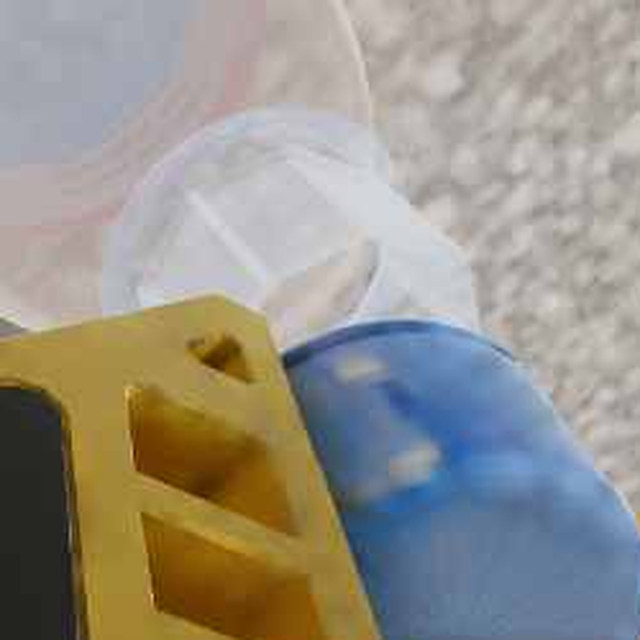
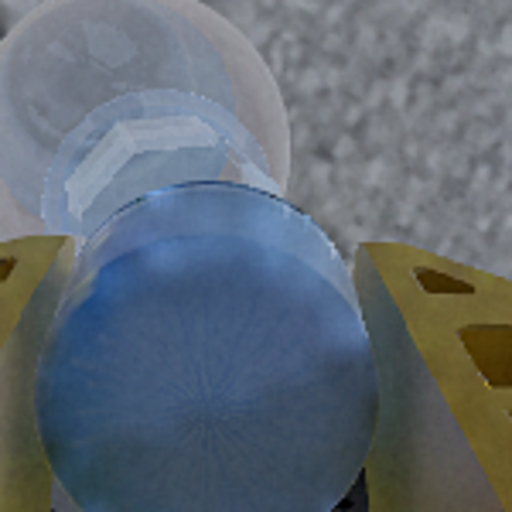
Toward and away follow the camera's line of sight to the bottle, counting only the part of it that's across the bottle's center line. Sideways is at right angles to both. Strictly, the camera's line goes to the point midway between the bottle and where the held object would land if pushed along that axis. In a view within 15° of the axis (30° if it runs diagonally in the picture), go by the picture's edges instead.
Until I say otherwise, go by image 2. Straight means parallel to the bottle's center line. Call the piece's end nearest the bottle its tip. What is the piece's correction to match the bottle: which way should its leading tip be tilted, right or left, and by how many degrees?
Left, 11.6 degrees
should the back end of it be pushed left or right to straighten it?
right
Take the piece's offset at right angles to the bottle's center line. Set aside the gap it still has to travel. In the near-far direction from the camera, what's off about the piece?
It's too far from the camera.
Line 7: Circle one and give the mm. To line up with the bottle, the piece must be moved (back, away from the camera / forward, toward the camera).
Forward, toward the camera, 6.9 mm
